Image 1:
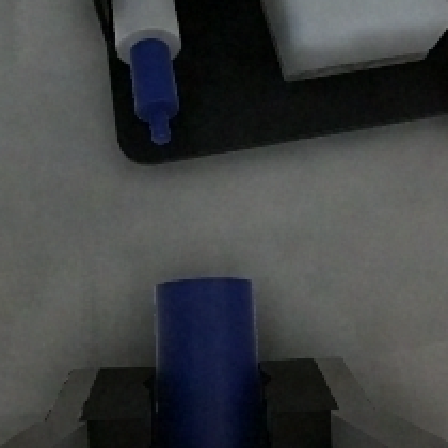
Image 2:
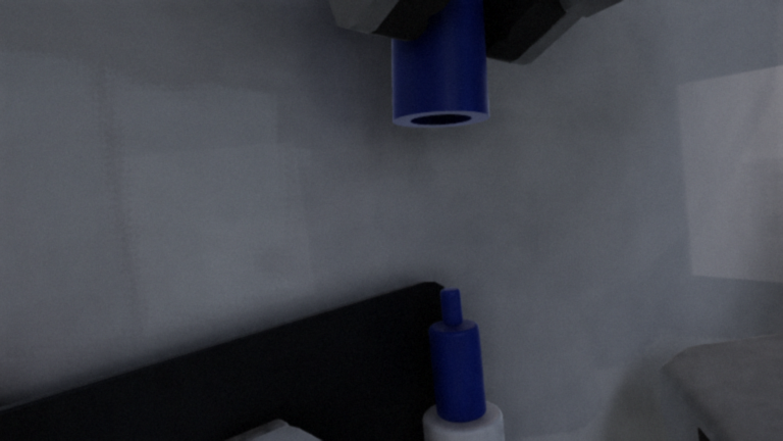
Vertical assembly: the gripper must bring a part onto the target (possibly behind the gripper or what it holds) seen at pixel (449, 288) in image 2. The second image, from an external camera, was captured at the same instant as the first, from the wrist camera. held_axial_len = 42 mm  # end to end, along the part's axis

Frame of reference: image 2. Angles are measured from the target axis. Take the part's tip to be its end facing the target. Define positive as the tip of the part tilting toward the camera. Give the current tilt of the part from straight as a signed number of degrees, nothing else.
6
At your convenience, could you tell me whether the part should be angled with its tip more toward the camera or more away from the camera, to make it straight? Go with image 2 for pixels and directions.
Away
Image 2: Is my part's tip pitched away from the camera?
No.
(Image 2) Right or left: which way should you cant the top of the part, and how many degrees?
Left, 5 degrees
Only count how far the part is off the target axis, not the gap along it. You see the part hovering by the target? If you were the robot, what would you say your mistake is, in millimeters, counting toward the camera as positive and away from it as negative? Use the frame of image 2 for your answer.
+8.2 mm
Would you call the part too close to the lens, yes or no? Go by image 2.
Yes
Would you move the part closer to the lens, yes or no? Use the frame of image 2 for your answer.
No
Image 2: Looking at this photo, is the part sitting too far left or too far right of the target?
It's sitting too far right.
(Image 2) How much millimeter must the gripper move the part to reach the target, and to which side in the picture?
2.3 mm to the left
